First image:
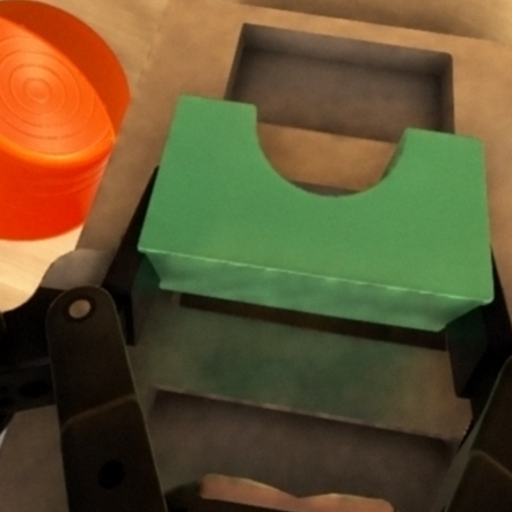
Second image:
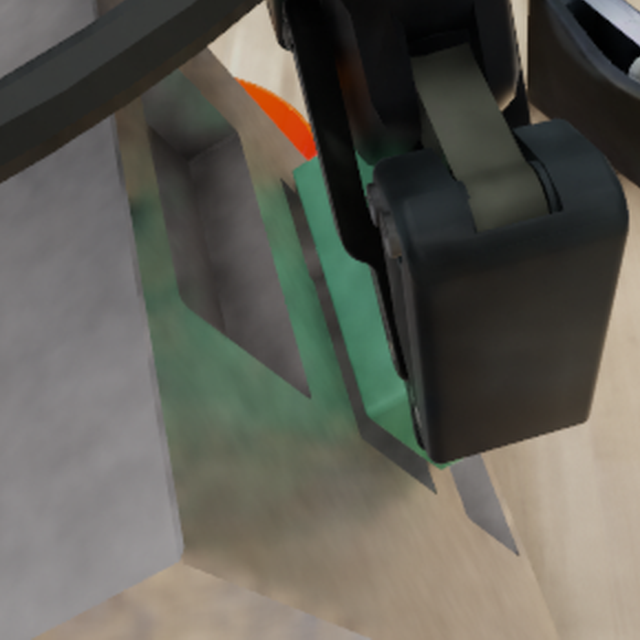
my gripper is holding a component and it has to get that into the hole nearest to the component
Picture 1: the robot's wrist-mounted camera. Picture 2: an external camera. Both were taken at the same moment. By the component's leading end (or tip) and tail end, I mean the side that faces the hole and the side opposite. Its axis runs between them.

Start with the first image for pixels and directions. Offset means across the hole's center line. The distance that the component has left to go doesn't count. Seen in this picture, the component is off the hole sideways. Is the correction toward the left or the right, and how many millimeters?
Toward the right, 5 mm

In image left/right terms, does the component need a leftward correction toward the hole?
No

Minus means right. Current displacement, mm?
5 mm

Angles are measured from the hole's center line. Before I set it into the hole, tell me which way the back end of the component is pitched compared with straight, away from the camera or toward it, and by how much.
Toward the camera by 2°

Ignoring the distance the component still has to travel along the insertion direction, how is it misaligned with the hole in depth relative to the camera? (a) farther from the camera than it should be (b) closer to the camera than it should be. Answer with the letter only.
a

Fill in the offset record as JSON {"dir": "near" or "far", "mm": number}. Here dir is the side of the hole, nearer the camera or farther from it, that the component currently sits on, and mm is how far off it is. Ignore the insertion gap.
{"dir": "far", "mm": 2}

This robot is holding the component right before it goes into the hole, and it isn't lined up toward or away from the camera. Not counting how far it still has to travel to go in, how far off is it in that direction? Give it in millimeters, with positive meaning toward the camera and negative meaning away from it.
-2 mm
